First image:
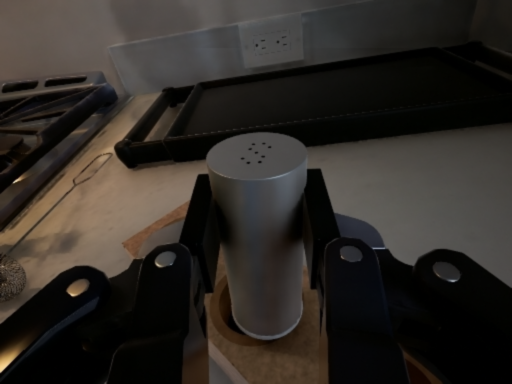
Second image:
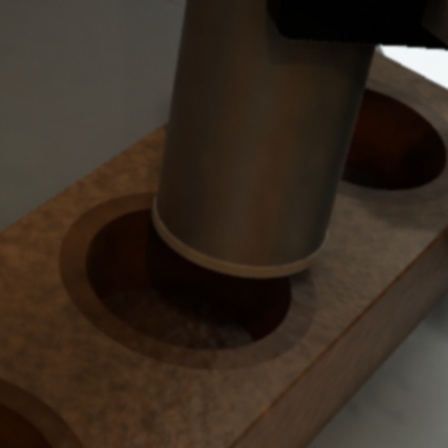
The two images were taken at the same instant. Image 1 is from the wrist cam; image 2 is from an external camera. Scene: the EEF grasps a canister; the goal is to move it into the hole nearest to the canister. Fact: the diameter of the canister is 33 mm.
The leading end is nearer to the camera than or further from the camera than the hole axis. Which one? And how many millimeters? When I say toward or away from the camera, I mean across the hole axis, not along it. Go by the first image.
10.3 mm nearer
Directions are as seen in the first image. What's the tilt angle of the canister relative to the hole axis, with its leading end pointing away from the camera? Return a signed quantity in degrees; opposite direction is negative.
-1
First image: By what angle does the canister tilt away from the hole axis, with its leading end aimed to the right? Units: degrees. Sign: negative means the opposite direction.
-5
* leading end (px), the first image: (267, 305)
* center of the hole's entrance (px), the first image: (256, 298)
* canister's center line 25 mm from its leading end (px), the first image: (264, 269)
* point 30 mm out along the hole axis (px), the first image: (246, 259)
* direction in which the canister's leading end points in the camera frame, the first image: [0.06, 0.82, 0.57]
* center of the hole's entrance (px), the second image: (189, 275)
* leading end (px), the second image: (239, 225)
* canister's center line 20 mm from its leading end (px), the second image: (259, 130)
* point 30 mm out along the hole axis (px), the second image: (224, 141)
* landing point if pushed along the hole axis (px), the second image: (231, 254)
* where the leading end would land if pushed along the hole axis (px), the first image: (269, 314)
